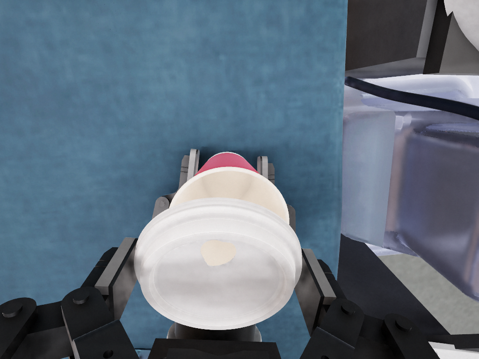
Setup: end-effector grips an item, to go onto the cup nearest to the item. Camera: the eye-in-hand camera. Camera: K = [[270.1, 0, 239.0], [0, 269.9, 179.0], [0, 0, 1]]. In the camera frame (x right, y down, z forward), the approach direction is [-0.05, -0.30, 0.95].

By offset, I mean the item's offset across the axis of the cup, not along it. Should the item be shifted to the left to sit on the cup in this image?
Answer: No
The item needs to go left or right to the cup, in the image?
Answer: Right
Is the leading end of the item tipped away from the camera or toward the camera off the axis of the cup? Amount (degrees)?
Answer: 15° toward
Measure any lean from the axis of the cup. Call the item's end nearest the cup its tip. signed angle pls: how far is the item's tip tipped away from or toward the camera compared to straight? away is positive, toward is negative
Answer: -15°
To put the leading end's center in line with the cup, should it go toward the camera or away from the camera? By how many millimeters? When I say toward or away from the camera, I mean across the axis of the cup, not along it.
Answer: 0 mm
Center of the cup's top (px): [228, 226]
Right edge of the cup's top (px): [289, 226]
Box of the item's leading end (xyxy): [135, 197, 300, 310]
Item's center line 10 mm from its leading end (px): [218, 280]
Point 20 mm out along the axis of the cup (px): [229, 242]
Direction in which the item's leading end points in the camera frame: [-0.03, -0.54, 0.84]
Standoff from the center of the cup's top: 39 mm
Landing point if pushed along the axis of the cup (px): [220, 227]
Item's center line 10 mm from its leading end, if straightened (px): [219, 275]
